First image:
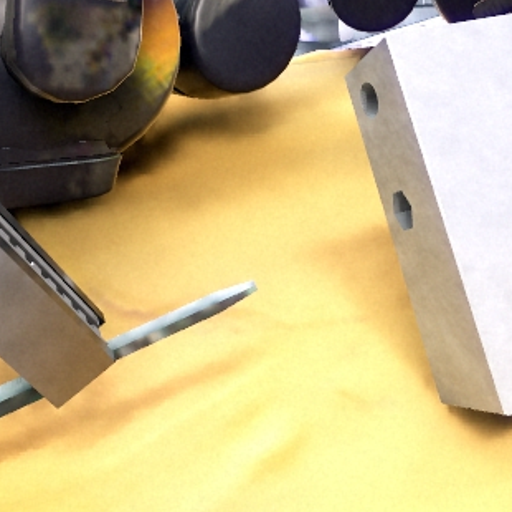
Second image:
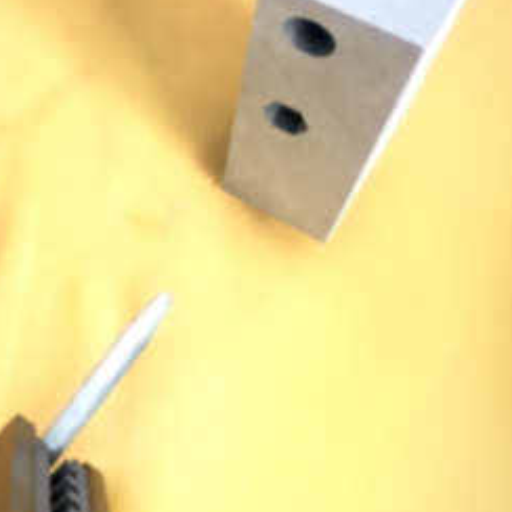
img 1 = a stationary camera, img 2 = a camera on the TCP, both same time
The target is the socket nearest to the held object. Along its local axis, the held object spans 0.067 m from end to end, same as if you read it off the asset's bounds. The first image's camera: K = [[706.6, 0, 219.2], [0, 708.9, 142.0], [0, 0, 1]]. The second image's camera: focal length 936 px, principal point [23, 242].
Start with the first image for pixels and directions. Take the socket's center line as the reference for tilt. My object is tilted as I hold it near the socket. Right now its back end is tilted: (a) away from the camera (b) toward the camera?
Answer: a

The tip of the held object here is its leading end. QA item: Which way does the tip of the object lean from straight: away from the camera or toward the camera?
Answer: The tip leans 6° toward the camera.

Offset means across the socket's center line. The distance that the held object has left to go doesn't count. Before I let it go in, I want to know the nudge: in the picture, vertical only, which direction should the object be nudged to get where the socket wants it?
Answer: Up

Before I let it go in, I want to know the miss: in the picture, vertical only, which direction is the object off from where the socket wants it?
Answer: Down

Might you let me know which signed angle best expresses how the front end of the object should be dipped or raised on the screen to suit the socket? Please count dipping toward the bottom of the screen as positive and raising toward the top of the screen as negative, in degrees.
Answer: +11°

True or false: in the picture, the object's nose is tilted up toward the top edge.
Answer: True

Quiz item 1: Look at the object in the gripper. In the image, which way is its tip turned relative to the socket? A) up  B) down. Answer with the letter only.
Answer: A
